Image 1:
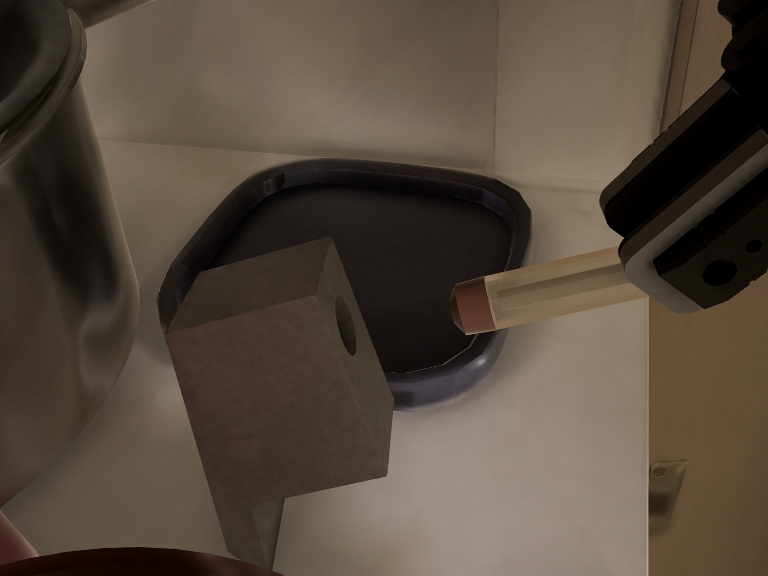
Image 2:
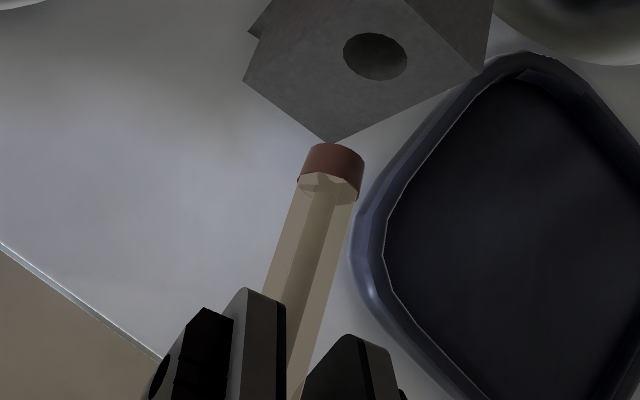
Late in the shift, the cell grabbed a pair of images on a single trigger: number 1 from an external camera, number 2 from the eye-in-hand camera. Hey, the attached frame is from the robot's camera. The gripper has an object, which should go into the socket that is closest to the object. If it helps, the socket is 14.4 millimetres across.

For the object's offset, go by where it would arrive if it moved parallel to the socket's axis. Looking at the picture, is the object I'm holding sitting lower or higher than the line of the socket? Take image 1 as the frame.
lower

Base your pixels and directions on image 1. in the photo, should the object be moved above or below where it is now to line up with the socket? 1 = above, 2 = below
1

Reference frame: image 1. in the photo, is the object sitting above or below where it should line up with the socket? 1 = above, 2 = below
2

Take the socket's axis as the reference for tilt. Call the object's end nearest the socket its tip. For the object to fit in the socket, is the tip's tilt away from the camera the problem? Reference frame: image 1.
No

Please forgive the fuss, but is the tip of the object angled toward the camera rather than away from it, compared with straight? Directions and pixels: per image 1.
Yes

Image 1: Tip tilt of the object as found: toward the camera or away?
As found, the tip is tilted 2° toward the camera.

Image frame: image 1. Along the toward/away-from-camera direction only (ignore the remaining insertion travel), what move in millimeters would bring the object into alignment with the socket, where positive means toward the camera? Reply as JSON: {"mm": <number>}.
{"mm": 1.5}
